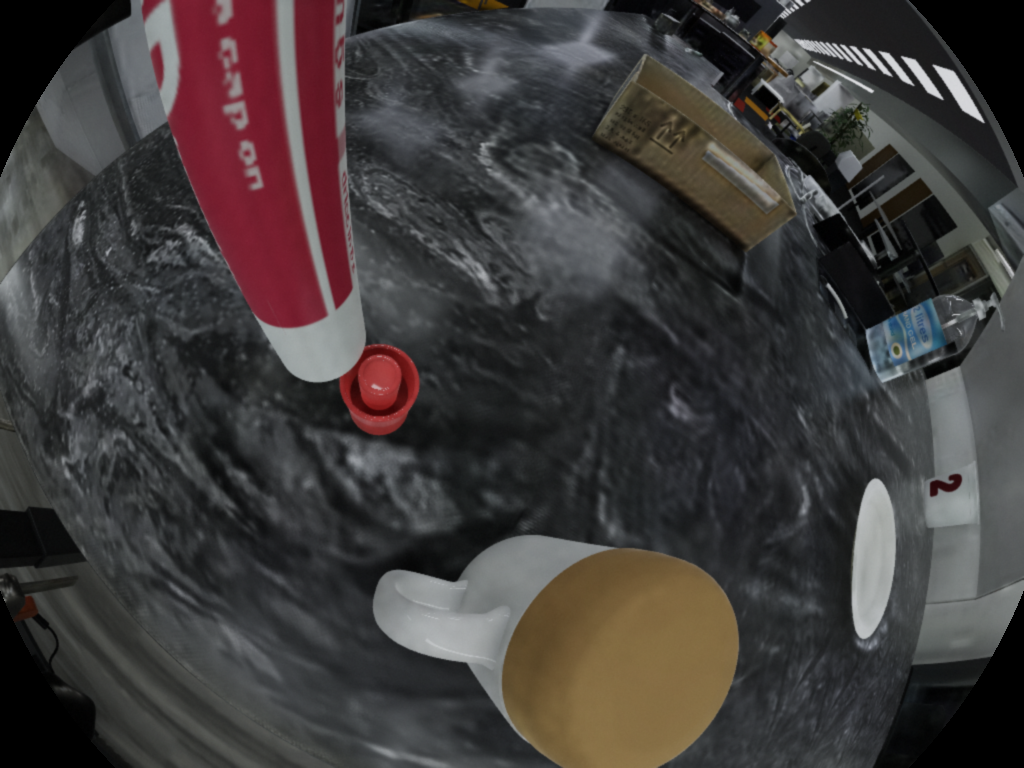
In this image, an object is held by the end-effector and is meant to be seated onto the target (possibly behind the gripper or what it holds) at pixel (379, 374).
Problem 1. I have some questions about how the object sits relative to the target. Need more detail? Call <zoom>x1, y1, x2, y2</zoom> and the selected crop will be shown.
<zoom>140, 190, 410, 460</zoom>
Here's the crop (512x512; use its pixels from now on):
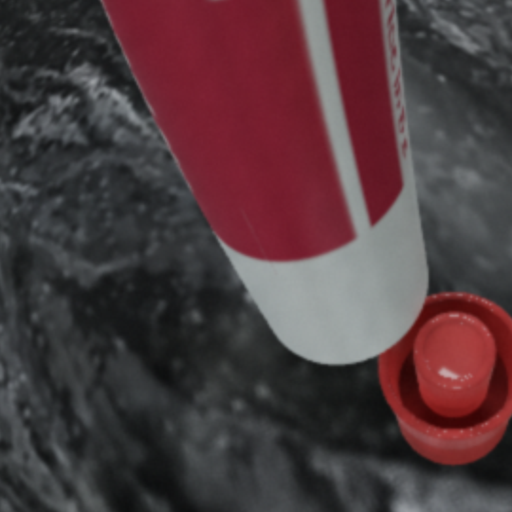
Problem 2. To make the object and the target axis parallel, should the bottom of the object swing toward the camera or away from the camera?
away
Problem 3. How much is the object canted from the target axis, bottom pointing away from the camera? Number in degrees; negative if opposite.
-6
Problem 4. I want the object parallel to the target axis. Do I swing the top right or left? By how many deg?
right, 4 degrees
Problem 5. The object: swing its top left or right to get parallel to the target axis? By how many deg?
right, 4 degrees
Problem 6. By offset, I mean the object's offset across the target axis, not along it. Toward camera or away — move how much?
4 mm toward the camera.
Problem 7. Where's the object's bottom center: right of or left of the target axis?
left
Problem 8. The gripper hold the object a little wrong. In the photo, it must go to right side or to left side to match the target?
Right side
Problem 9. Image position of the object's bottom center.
(346, 288)
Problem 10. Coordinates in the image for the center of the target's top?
(454, 349)
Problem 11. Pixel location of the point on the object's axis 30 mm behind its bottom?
(273, 63)
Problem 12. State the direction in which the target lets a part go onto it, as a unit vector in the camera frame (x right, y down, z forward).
[-0.34, 0.30, 0.89]
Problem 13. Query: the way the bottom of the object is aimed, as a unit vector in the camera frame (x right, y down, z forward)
[-0.24, 0.39, 0.89]
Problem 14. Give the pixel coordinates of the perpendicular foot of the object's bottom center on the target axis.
(456, 309)
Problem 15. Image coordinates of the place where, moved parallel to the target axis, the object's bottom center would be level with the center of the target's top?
(359, 331)
